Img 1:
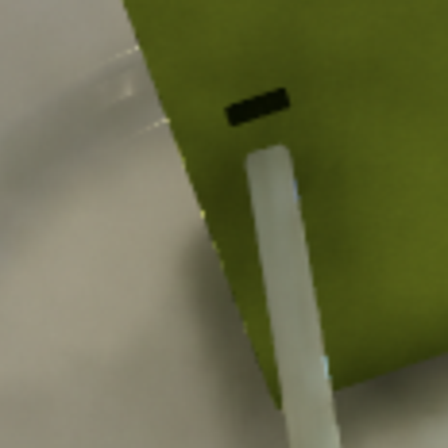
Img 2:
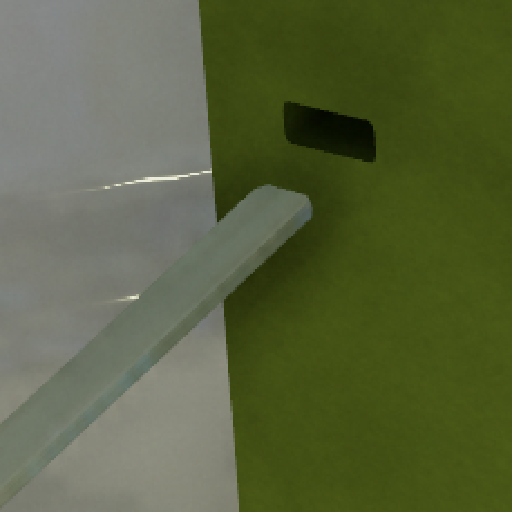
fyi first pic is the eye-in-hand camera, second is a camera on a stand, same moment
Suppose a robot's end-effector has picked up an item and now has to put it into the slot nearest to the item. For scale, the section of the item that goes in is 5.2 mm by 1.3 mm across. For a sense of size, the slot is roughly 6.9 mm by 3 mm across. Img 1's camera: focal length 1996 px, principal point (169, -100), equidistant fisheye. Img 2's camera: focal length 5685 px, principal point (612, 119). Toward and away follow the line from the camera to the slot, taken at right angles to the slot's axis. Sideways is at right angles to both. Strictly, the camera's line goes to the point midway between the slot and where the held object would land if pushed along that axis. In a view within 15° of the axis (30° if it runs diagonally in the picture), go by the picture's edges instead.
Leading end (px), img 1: (266, 151)
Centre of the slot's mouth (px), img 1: (257, 107)
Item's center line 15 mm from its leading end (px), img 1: (284, 269)
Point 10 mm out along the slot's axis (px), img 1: (277, 164)
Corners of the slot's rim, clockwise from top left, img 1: (223, 107), (285, 86), (291, 107), (230, 127)
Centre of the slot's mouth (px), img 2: (329, 132)
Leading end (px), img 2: (288, 197)
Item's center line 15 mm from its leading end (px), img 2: (134, 339)
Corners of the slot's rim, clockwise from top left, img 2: (282, 100), (373, 121), (376, 164), (285, 142)
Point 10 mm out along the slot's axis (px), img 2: (241, 198)
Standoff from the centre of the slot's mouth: 4.0 mm
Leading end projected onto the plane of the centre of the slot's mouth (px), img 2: (323, 170)
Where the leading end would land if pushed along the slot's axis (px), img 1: (258, 128)
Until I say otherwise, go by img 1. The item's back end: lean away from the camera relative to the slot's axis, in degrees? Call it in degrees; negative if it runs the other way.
14
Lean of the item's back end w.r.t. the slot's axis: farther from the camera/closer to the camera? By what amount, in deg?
14 deg farther
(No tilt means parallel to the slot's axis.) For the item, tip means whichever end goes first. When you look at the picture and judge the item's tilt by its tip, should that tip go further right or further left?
The tip should go further left.
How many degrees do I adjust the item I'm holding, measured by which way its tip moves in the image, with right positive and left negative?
-9°
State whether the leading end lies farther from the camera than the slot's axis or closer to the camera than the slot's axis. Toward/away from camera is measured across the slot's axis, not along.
Farther
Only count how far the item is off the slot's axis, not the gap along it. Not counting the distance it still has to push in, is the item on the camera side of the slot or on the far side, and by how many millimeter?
On the far side, 2.9 mm.
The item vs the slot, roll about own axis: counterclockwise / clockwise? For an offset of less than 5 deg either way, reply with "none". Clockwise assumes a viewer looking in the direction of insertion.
Counterclockwise
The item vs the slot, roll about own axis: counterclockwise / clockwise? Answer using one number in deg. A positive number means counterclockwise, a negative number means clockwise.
6
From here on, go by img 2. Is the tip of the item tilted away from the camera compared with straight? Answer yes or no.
no
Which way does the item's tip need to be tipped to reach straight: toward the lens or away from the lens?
Away from the lens, by 16°.
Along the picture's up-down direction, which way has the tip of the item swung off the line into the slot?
Upward
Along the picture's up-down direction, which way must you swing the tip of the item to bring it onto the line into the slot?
Downward
